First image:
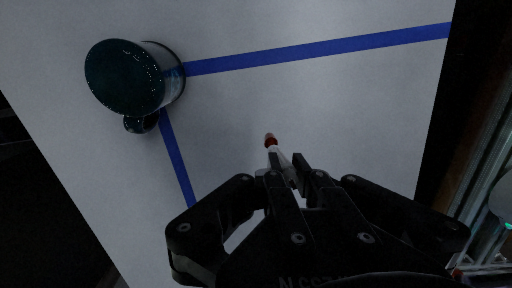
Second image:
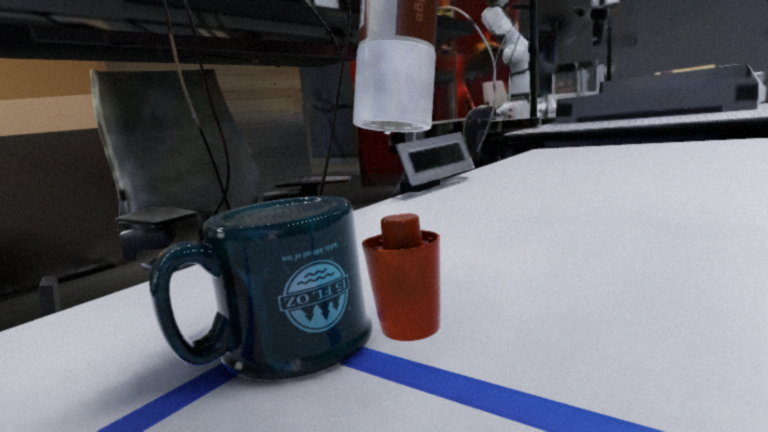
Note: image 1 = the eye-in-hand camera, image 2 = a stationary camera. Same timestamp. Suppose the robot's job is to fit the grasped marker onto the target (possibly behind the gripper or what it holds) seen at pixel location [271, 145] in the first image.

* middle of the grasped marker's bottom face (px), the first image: [273, 151]
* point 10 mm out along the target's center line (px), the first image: [272, 148]
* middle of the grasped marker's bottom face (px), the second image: [392, 126]
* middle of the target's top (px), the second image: [399, 216]
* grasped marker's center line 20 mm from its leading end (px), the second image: [397, 37]
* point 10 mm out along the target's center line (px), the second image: [395, 175]
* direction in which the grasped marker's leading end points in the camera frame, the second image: [-0.06, 1.00, 0.04]
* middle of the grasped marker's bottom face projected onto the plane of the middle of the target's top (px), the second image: [401, 216]
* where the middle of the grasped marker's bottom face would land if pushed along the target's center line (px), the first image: [271, 144]

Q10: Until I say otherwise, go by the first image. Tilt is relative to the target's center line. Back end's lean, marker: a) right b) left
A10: a

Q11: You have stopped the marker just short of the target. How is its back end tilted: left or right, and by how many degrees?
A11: Right, 3°

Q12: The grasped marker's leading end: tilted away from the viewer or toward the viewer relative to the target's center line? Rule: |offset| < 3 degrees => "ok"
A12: away

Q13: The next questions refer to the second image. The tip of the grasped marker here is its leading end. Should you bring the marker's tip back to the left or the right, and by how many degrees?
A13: The right, 9°

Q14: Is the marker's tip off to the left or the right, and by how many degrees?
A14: The left, 9°

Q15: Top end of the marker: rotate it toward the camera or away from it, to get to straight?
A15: Toward

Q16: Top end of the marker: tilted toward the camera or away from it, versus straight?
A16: Away
